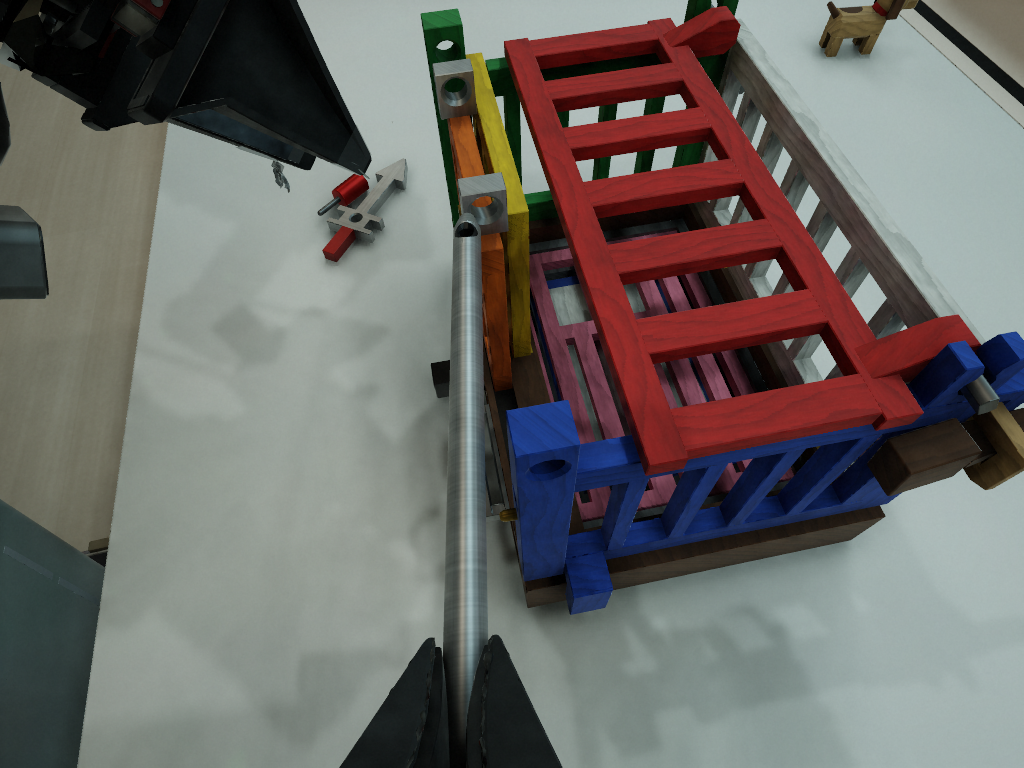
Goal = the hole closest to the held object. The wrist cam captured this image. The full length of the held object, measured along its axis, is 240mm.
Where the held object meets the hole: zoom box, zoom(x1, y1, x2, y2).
zoom(380, 150, 540, 310)
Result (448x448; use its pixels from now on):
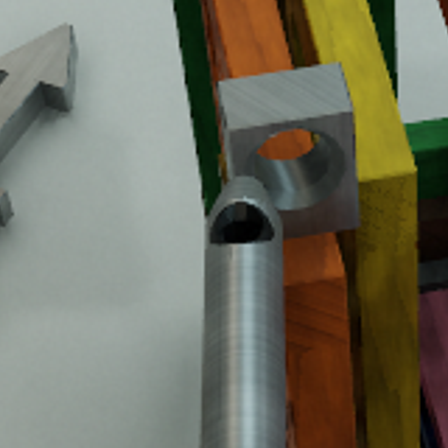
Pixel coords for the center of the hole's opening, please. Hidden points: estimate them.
(294, 169)
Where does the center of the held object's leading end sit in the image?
(244, 191)
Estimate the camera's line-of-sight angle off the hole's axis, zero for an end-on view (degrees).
41.7°
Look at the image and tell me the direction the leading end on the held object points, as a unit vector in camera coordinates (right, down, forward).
[-0.04, -0.80, 0.60]
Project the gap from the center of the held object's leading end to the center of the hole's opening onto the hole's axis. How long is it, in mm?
7.4 mm
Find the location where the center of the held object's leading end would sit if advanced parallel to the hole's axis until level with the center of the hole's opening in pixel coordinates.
(234, 145)
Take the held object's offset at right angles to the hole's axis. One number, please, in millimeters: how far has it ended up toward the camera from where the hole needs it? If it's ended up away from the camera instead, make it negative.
+5.1 mm
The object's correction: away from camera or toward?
Away from the camera.
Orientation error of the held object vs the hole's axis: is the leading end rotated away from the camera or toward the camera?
Away
